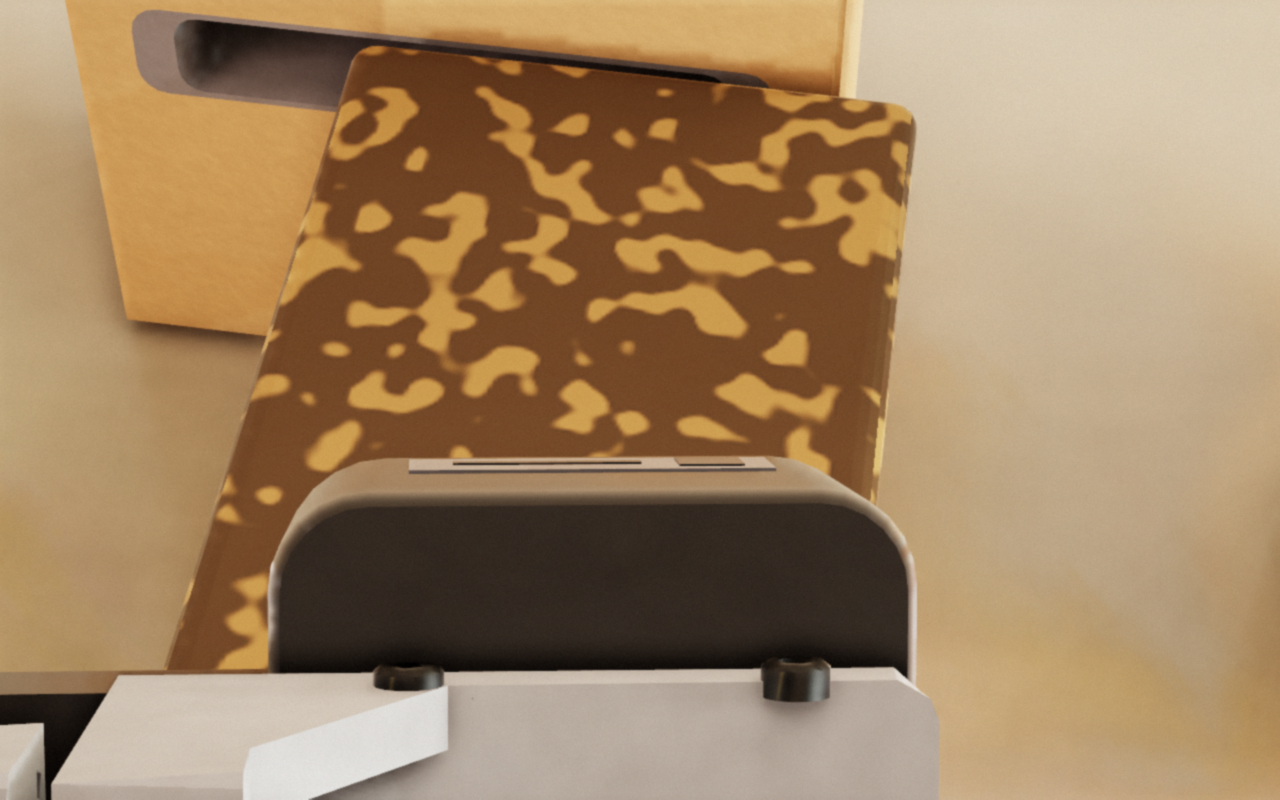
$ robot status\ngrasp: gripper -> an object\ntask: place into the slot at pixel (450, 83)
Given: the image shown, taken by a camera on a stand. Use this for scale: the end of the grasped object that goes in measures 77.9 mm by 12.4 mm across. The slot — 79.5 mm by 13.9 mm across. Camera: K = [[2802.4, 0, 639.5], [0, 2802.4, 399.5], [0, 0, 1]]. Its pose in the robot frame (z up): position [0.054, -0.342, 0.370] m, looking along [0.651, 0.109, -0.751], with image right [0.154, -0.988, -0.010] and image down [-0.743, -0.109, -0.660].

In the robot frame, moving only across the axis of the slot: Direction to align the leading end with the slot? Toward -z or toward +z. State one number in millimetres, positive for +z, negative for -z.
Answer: -5

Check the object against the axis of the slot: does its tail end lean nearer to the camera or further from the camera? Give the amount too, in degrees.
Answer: 0.5° further

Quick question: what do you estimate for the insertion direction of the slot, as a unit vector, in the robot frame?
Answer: [1.00, 0.00, 0.00]

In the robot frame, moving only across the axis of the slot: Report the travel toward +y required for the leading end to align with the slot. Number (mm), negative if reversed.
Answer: 27

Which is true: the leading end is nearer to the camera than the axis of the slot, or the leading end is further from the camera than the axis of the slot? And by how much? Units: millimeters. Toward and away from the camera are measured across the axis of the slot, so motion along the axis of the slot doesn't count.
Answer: 11 mm nearer

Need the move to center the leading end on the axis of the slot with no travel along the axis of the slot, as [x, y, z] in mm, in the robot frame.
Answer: [0.0, 27.1, -5.5]

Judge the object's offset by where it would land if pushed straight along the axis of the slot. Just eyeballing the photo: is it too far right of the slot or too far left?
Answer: It's too far right.

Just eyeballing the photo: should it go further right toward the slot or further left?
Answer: It should go further left.

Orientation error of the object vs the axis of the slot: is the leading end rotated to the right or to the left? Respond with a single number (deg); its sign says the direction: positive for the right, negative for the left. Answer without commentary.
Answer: -0.6

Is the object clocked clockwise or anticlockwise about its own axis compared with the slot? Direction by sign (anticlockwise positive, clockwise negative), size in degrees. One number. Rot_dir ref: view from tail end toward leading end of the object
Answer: -0.8

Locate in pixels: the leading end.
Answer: (635, 95)

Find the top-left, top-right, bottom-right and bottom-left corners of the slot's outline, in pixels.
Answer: (169, 16), (731, 77), (728, 150), (181, 90)

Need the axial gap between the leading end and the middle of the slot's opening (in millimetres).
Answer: 5

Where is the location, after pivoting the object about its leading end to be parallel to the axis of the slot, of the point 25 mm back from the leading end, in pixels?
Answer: (605, 223)

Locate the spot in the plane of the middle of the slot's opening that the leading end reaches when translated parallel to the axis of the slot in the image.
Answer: (640, 73)
